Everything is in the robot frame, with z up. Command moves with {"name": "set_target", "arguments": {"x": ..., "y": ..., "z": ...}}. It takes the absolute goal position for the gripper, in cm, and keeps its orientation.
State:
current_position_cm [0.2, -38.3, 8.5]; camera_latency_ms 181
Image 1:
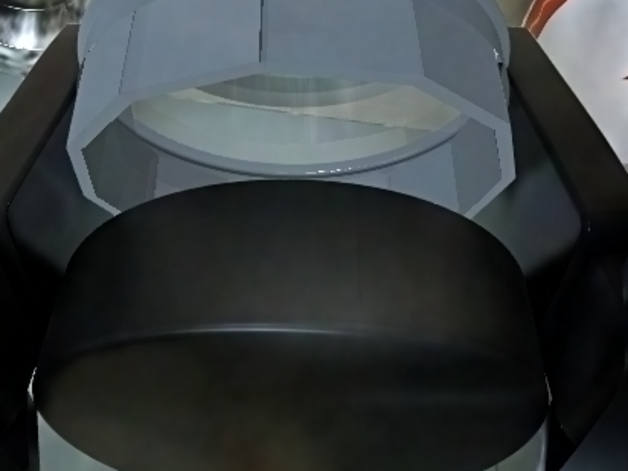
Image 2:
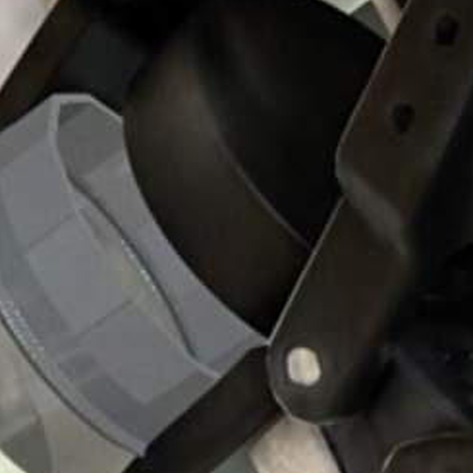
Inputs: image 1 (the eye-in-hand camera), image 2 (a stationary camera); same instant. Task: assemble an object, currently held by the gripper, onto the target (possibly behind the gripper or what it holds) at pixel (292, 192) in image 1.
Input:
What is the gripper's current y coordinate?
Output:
-38.3

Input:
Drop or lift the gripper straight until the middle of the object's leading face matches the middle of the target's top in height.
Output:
{"name": "set_target", "arguments": {"x": 0.2, "y": -38.3, "z": 7.3}}

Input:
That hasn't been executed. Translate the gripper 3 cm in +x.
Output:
{"name": "set_target", "arguments": {"x": 3.2, "y": -38.3, "z": 8.5}}
